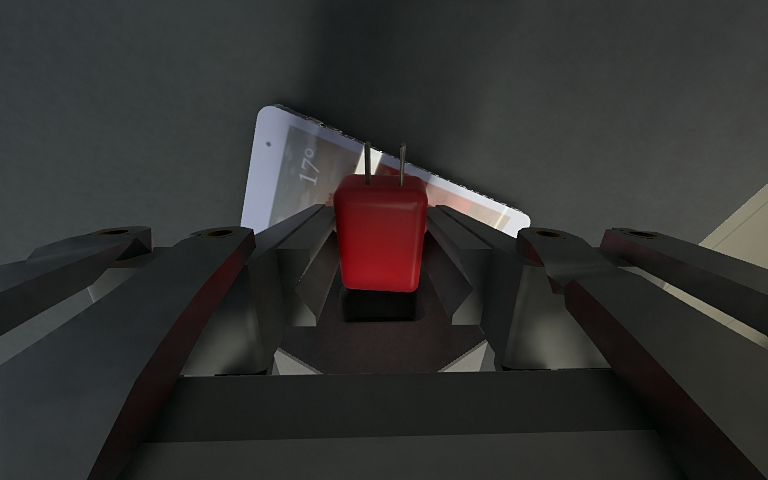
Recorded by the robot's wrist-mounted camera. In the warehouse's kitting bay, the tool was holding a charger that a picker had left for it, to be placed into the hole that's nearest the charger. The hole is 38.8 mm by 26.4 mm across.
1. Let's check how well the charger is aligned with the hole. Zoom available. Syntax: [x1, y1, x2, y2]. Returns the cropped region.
[230, 30, 550, 350]
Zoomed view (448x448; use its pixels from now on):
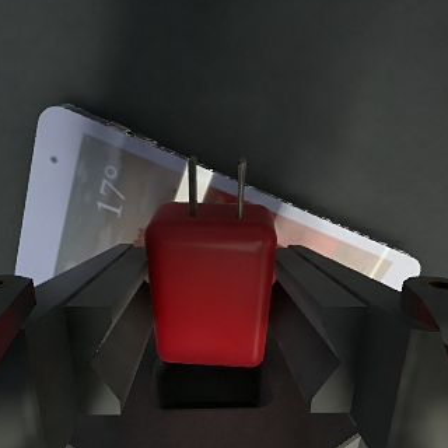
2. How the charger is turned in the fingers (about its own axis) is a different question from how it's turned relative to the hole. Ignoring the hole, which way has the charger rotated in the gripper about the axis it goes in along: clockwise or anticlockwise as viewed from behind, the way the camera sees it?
clockwise
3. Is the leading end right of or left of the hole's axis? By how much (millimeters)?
Right, 0.5 mm
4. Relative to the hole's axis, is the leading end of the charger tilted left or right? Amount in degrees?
0°
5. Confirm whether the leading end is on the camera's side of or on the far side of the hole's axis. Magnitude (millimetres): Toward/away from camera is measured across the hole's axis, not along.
Far side, 12.3 mm
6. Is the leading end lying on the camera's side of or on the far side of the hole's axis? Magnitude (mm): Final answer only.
Far side, 12.3 mm
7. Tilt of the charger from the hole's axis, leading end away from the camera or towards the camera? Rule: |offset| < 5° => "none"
Away
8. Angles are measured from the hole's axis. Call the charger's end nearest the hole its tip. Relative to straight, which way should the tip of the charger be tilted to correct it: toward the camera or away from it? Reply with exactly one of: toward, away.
toward
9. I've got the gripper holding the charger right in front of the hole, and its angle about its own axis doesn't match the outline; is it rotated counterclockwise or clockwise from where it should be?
It's rotated 6° clockwise from where it should be.
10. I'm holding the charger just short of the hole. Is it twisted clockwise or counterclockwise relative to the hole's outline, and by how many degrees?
Clockwise, 6 degrees.
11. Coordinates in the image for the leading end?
[211, 346]
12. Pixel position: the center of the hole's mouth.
[210, 378]
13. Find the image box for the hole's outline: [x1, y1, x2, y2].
[144, 352, 276, 410]
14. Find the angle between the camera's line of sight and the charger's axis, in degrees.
47°
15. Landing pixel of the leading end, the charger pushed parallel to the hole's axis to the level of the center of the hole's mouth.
[211, 354]
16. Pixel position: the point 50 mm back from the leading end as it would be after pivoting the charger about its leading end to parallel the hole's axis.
[211, 204]
